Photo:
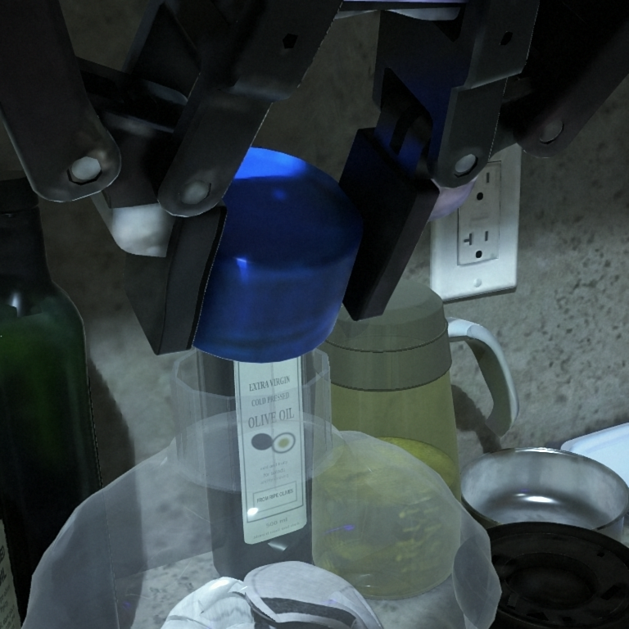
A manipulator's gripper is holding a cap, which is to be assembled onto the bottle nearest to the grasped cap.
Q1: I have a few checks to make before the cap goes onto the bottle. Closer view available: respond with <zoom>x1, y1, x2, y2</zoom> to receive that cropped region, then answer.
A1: <zoom>0, 120, 390, 510</zoom>
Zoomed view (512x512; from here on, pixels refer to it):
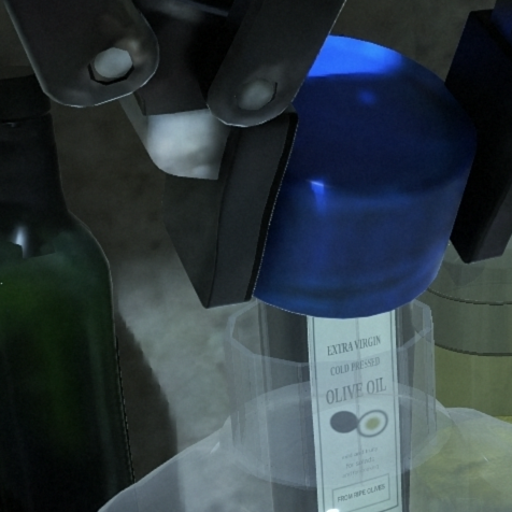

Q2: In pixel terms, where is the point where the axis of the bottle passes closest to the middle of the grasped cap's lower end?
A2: (323, 233)

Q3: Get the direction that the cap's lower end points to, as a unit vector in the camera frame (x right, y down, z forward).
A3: [-0.22, 0.73, 0.64]

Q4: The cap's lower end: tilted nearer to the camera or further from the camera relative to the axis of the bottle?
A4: further

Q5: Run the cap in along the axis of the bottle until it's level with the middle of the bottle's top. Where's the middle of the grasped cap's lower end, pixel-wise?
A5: (325, 321)

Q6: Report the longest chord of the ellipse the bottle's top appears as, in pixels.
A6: 209 px

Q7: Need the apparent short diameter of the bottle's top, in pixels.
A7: 80 px

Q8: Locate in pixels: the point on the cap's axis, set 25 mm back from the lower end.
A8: (347, 112)

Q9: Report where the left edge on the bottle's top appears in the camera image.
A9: (222, 329)

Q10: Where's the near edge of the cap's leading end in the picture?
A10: (312, 321)

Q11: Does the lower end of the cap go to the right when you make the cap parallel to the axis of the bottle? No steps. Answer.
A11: yes

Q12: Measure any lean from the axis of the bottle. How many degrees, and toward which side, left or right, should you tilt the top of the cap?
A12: 12.5 degrees, left

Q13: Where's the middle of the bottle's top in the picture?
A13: (329, 322)

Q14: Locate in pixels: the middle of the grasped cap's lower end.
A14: (319, 233)

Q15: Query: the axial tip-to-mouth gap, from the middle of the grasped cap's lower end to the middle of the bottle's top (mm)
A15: 16 mm

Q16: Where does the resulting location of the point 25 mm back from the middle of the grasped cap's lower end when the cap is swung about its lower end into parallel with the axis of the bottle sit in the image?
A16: (310, 85)

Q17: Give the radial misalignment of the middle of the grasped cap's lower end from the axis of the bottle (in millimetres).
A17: 1 mm
